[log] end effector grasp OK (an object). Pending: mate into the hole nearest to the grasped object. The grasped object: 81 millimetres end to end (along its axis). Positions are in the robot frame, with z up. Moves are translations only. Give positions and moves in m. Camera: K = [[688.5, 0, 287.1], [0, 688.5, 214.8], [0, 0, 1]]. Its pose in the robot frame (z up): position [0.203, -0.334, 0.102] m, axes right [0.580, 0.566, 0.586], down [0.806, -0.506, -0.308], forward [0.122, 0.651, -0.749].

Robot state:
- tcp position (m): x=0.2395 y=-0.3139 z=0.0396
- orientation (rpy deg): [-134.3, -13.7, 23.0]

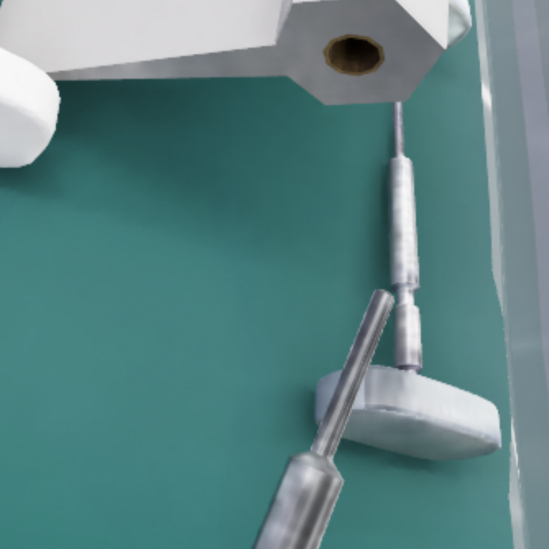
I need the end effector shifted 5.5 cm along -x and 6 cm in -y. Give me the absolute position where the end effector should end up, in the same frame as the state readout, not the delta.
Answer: x=0.1845 y=-0.3739 z=0.0396
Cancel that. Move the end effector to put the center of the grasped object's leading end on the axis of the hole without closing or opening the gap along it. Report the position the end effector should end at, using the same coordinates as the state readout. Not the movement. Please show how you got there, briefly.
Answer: Now at x=0.2395 y=-0.3139 z=0.0396
Move by x=-0.0030 y=-0.0022 z=-0.0050
x: 0.2395 - 0.0030 = 0.2365
y: -0.3139 - 0.0022 = -0.3161
z: 0.0396 - 0.0050 = 0.0346
So: x=0.2365 y=-0.3161 z=0.0346
